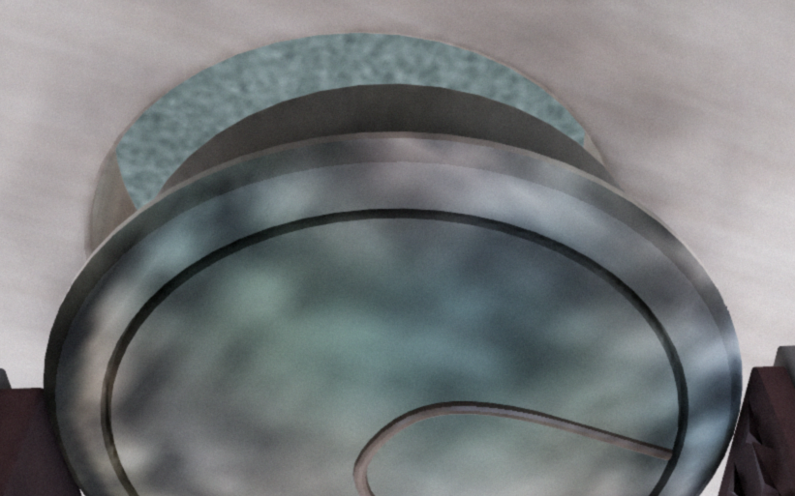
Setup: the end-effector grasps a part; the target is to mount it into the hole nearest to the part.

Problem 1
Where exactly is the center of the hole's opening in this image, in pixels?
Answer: [360, 266]
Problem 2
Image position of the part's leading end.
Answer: [395, 312]
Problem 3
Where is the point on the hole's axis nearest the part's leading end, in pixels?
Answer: [362, 314]
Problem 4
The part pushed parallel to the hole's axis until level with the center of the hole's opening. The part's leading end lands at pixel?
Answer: [391, 264]
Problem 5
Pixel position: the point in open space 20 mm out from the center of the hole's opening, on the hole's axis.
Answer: [369, 455]
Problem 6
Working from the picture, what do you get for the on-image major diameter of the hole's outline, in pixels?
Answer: 529 px
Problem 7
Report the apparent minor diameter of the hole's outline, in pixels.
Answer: 388 px
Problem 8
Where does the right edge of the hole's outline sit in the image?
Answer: [618, 250]
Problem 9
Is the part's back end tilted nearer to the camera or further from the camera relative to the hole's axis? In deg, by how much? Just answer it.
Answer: nearer, 5 degrees
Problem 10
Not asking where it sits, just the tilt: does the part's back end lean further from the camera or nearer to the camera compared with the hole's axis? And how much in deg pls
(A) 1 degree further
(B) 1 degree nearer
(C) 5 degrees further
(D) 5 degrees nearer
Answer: D
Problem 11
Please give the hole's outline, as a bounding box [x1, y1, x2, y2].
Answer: [89, 37, 618, 425]
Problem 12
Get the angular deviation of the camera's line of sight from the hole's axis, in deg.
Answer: 43 degrees
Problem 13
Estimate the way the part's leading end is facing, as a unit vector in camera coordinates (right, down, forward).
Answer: [-0.03, -0.66, 0.75]
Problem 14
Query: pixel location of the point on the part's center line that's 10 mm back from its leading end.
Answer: [394, 400]
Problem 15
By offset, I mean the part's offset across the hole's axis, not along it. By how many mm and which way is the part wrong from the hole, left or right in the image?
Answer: 3 mm right
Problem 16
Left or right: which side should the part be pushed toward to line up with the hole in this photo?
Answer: left
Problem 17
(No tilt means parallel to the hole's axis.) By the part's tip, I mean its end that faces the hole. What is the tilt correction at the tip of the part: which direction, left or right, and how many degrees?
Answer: Left, 3°
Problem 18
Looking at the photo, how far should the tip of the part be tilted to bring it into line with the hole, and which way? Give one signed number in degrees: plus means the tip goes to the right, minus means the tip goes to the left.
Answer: -3°
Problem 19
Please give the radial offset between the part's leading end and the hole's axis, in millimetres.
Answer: 3 mm
